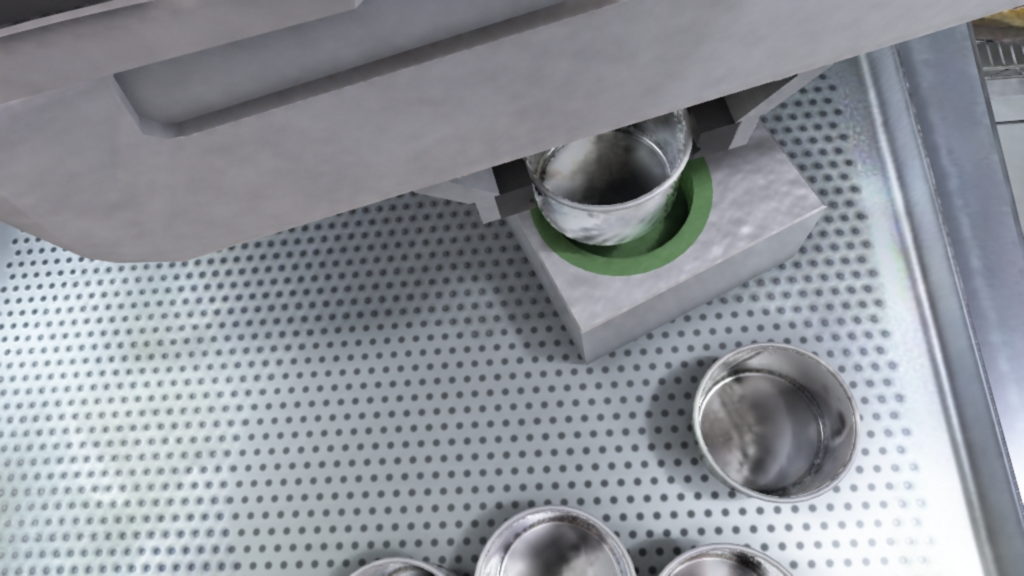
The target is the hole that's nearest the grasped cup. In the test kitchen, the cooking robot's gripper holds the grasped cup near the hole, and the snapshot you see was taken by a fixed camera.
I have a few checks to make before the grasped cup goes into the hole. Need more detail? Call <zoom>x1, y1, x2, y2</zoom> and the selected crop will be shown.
<zoom>390, 40, 720, 370</zoom>
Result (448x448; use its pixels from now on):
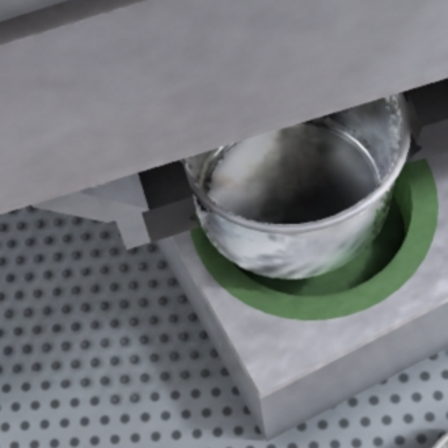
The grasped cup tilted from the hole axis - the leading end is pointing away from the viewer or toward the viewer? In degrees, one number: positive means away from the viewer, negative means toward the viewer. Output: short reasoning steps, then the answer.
If it were straight, the grasped cup would be seen about 28° from end-on
It's seen about 31° from end-on
Its top leans 31 - 28 = 3° away from the viewer, so its leading end points toward the viewer
Final answer: -3
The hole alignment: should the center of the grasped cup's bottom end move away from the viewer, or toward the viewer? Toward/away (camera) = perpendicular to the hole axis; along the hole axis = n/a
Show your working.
Leading end at (292, 196), hole at (310, 204)
Gap along the axis ≈ 5.8 mm
Pushed straight in, it lands at (292, 209)
Its miss has a component of 4.8 px toward the viewer
Scale that way ≈ 4.28 px/mm
Offset = 4.8 / 4.28 = 1.1 mm
Final answer: away
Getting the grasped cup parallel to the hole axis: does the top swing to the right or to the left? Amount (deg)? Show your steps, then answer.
Leading end at (292, 196)
20 mm back along its center line: (289, 140)
If it were straight, that would be at (291, 146)
The difference has a component of 1.3 px to the left
At about 5.47 px/mm, that's 1.3 / 5.47 = 0.2 mm
Its top leans asin(0.2 / 20) = 1° that way, so its leading end points to the right
Final answer: right, 1°
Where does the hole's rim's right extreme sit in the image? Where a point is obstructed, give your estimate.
(412, 202)
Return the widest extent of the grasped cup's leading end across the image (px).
192 px
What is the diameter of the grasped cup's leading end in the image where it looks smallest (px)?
163 px
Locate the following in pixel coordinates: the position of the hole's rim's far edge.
(310, 118)
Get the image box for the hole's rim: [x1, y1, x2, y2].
[213, 118, 412, 296]
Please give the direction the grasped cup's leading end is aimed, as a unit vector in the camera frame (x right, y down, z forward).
[0.15, 0.39, 0.91]
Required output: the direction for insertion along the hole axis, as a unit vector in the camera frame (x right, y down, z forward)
[0.14, 0.33, 0.93]
